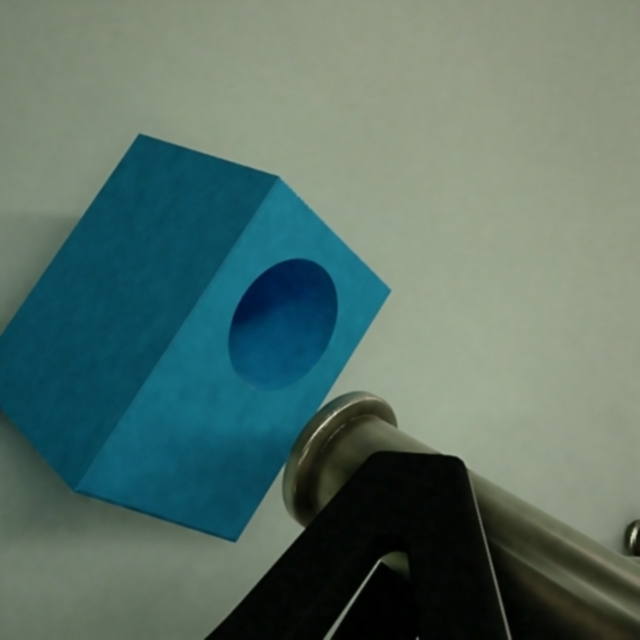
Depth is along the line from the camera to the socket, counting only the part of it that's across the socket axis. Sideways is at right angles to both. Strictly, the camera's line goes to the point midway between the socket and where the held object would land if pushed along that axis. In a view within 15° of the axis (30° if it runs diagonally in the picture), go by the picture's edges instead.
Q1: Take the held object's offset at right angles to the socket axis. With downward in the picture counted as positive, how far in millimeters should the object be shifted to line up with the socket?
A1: -16.2 mm

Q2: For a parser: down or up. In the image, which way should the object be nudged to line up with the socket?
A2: up

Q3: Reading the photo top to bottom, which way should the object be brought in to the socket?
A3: Toward the top
